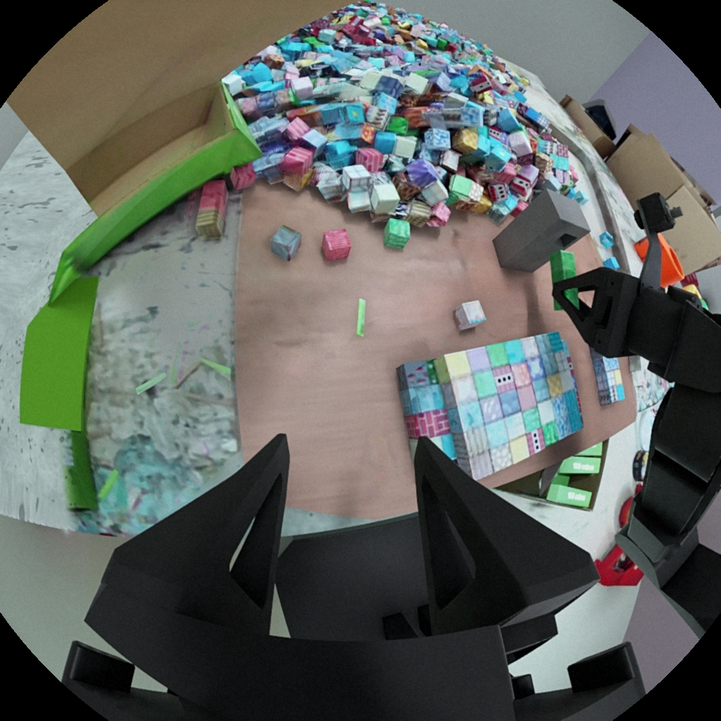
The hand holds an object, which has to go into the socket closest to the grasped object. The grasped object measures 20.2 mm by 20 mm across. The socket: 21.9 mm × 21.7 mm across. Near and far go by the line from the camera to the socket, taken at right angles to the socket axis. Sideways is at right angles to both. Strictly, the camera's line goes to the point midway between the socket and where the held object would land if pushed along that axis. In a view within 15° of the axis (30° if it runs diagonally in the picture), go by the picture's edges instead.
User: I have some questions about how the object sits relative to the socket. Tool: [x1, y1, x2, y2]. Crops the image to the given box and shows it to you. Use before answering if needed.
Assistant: [520, 220, 620, 320]
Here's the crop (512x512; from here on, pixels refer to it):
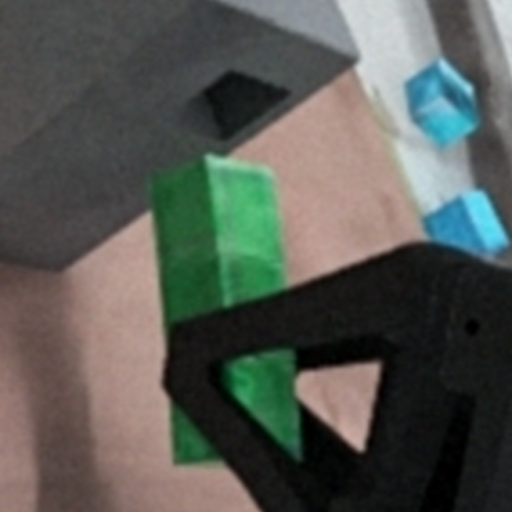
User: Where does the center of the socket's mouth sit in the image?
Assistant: (227, 107)
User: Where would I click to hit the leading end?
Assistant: (209, 172)
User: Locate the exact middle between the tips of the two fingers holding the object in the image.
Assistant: (201, 359)
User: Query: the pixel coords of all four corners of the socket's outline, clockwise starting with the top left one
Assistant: (160, 122), (230, 68), (294, 92), (225, 142)
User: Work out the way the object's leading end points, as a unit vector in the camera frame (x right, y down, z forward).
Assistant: [-0.04, -1.00, -0.07]
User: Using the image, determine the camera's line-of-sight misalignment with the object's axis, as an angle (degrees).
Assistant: 75.8°
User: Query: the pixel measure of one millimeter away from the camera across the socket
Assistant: 2.2
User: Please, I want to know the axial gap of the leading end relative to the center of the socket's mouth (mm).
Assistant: 10 mm
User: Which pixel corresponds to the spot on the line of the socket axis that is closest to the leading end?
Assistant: (243, 148)
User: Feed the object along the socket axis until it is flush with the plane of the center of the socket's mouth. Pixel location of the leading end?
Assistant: (194, 130)
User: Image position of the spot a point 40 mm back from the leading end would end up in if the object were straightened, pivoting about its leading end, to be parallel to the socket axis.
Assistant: (268, 350)
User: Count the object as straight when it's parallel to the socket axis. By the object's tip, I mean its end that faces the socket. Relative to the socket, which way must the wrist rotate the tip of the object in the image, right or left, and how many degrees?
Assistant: Left, 13.1 degrees
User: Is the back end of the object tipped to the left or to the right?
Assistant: left
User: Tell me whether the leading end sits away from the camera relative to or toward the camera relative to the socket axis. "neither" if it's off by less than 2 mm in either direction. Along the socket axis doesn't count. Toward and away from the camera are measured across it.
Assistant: Away
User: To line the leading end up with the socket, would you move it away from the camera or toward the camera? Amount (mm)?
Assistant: Toward, 5 mm
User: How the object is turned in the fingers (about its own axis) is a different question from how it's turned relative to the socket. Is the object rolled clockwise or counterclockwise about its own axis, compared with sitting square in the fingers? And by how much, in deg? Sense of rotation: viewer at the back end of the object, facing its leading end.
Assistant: Counterclockwise, 7.4°
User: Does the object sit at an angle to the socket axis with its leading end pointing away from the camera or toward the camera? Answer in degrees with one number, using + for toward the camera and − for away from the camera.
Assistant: 10.2
